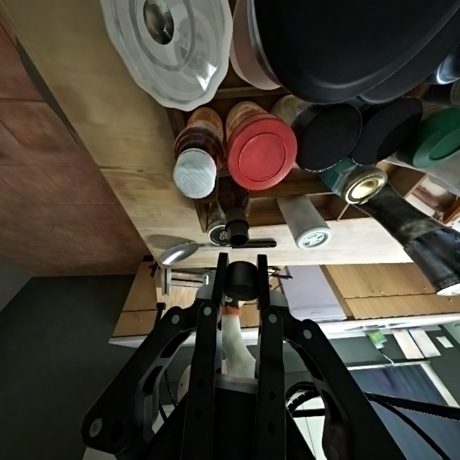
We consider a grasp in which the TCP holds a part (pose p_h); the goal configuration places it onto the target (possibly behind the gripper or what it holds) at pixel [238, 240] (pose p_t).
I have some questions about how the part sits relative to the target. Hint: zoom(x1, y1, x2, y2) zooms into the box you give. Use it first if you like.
zoom(200, 210, 300, 310)
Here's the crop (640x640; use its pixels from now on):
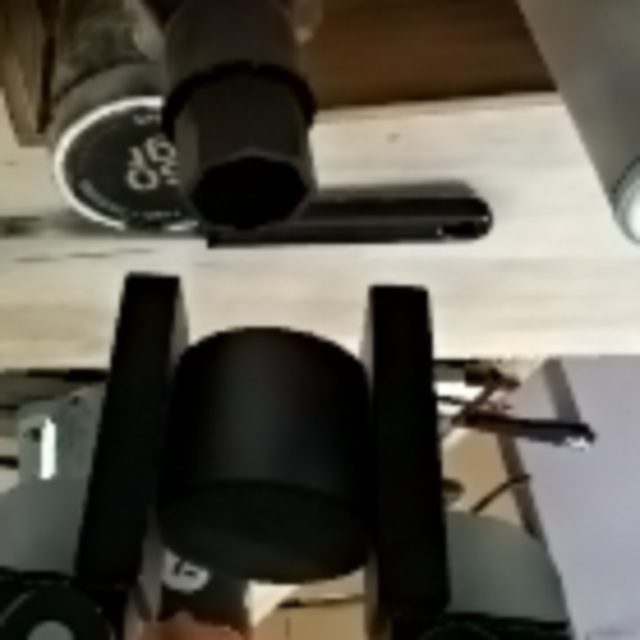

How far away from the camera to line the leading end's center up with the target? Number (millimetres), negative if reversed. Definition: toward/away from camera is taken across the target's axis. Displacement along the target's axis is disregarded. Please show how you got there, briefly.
Leading end at (271, 385), target at (249, 194)
Gap along the axis ≈ 32.2 mm
Pushed straight on, it lands at (248, 192)
Its miss has a component of 1.6 px closer to the camera
Scale that way ≈ 4.02 px/mm
Offset = 1.6 / 4.02 = 0.4 mm
So: 0.4

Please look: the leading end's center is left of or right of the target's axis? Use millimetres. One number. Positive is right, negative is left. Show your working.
Leading end at (271, 385), target at (249, 194)
Gap along the axis ≈ 32.2 mm
Pushed straight on, it lands at (248, 192)
Its miss has a component of 0.9 px left
Scale that way ≈ 6.49 px/mm
Offset = 0.9 / 6.49 = 0.1 mm
So: -0.1

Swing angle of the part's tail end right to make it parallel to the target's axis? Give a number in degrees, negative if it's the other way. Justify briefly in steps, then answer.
Leading end at (271, 385)
20 mm back along its center line: (262, 538)
If it were straight, that would be at (291, 544)
The difference has a component of 27.3 px left
At about 8.66 px/mm, that's 27.3 / 8.66 = 3.2 mm
Its tail end leans asin(3.2 / 20) = 9° that way, so its leading end points right
So: 9

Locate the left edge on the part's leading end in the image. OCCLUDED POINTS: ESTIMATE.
(173, 382)

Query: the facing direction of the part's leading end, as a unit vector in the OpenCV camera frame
[0.11, -0.68, 0.72]
